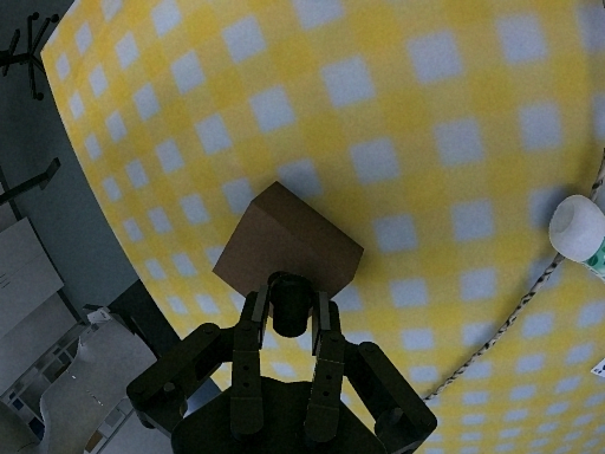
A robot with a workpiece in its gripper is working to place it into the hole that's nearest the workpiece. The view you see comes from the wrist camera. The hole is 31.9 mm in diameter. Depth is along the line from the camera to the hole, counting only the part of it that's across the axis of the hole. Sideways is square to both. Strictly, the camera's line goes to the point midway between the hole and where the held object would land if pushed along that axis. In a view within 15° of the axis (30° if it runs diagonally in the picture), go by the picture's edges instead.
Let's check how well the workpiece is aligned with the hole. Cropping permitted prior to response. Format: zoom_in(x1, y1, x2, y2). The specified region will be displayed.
zoom_in(240, 220, 370, 350)
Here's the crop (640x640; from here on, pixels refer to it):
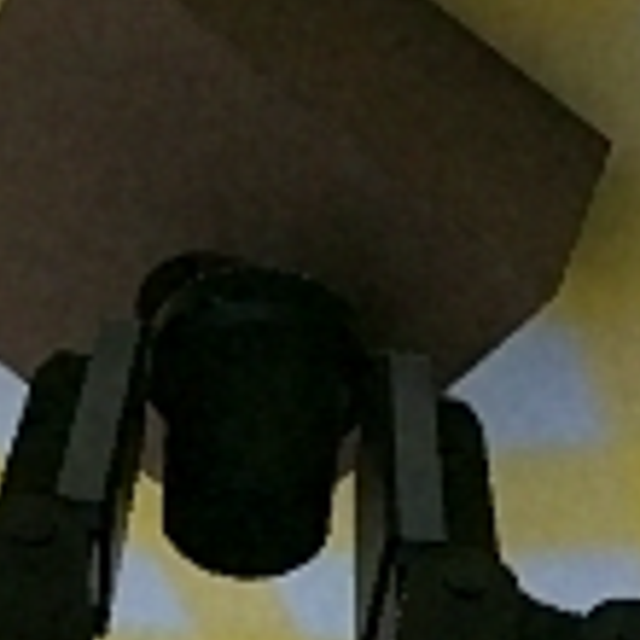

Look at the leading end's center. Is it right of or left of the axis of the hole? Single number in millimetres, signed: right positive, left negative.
3.8

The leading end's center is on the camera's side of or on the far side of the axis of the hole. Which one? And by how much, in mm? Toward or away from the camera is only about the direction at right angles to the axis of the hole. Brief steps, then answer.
Leading end at [260, 350], hole at [234, 340]
Gap along the axis ≈ 9.5 mm
Pushed straight in, it lands at [286, 308]
Its miss has a component of 54.3 px towards the camera
Scale that way ≈ 4.82 px/mm
Offset = 54.3 / 4.82 = 11.3 mm
So: 11.3 mm to the camera's side

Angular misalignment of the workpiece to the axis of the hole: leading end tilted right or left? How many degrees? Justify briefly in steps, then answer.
Leading end at [260, 350]
30 mm back along its center line: [245, 516]
If it were straight, that would be at [167, 501]
The difference has a component of 72.9 px right
At about 8.22 px/mm, that's 72.9 / 8.22 = 8.9 mm
Its rear end leans asin(8.9 / 30) = 17° that way, so its leading end points left
So: 17° left
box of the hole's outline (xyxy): [135, 252, 337, 422]
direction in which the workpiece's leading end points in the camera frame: [0.04, -0.51, 0.86]
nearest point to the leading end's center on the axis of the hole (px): [208, 381]
